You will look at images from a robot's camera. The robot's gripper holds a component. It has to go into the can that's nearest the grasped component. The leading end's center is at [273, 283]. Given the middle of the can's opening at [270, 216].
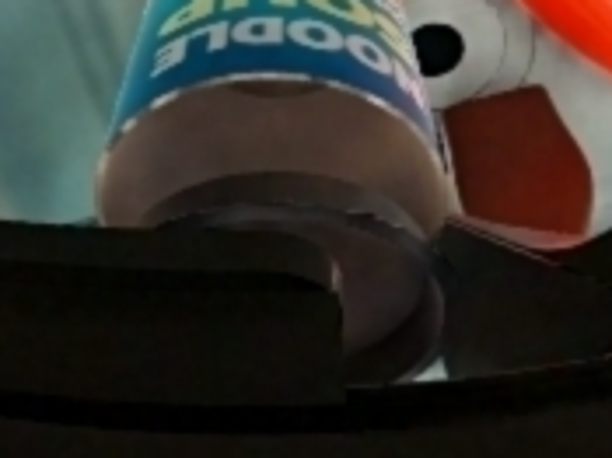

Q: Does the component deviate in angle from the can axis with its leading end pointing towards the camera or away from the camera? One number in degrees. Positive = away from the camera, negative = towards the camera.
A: -1
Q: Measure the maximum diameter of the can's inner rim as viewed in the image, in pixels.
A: 342 px
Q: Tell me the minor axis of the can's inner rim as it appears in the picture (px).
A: 239 px
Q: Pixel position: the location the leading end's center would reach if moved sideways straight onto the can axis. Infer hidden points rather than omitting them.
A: [270, 221]
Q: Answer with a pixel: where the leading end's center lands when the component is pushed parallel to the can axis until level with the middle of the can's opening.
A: [273, 278]
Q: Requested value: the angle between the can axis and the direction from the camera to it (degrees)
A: 45 degrees
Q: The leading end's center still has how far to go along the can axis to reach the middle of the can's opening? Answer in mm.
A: 1.3 mm
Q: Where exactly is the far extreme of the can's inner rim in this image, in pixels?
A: [268, 318]
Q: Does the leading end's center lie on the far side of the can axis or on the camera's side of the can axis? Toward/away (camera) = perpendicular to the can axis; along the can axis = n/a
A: far side
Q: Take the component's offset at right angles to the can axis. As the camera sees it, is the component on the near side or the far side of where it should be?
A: the far side
